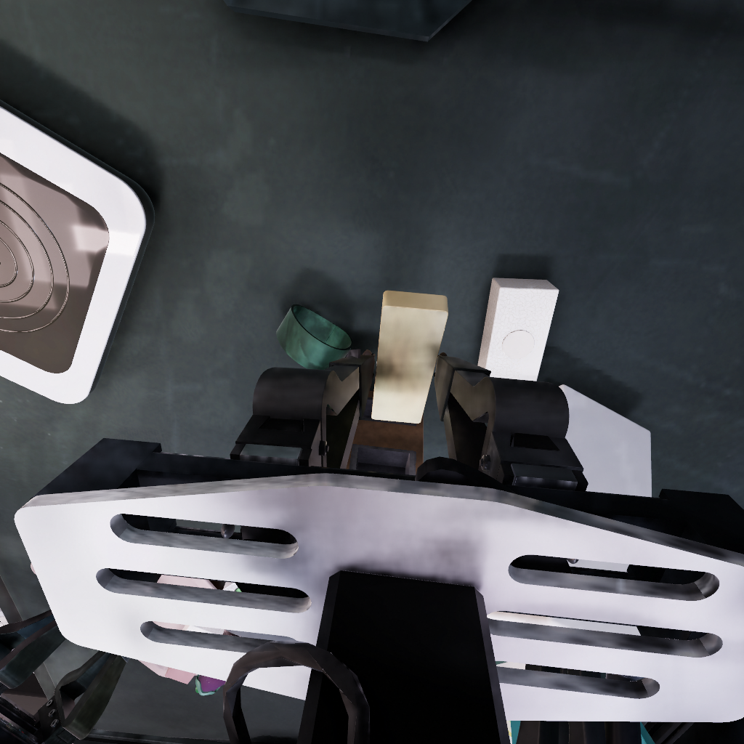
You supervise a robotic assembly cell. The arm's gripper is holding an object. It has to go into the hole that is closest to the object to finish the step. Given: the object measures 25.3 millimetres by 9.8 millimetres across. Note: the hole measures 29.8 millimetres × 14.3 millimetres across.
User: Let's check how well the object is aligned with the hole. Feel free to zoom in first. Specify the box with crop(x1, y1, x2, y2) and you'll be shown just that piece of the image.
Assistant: crop(240, 250, 520, 530)
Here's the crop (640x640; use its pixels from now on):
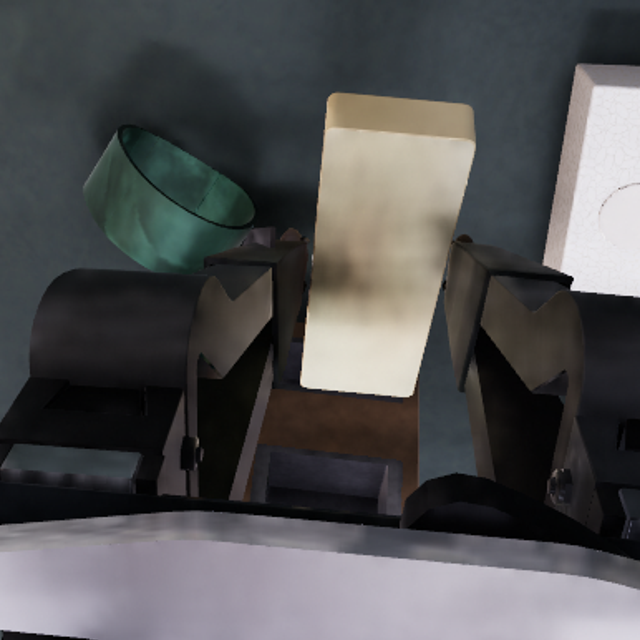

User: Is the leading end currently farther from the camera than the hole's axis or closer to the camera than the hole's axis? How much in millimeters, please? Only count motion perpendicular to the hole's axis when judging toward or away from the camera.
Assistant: farther, 10 mm

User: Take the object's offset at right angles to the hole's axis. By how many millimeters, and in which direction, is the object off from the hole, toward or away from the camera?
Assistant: 10 mm away from the camera

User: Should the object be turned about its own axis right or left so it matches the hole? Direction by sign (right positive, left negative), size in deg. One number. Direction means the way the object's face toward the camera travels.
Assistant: 0

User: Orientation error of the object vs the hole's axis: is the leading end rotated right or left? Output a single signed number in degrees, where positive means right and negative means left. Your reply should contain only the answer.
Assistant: +1

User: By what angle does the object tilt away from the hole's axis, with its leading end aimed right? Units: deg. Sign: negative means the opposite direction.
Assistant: +1

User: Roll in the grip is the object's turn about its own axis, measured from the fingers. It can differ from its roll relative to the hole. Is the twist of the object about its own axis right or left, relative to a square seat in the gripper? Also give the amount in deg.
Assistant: right, 1 degree

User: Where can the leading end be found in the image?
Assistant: (356, 375)

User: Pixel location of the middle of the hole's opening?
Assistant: (327, 483)

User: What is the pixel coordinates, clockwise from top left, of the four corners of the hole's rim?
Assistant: (270, 451), (387, 464), (386, 516), (264, 502)

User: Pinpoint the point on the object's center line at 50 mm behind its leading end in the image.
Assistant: (383, 220)

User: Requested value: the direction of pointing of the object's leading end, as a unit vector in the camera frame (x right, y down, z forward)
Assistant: [-0.06, 0.66, 0.75]

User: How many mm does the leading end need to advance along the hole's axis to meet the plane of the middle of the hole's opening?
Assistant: 33 mm

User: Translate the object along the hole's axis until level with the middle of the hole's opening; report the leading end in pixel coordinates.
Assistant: (340, 450)

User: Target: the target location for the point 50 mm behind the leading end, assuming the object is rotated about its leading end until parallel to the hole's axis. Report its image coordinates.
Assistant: (390, 221)
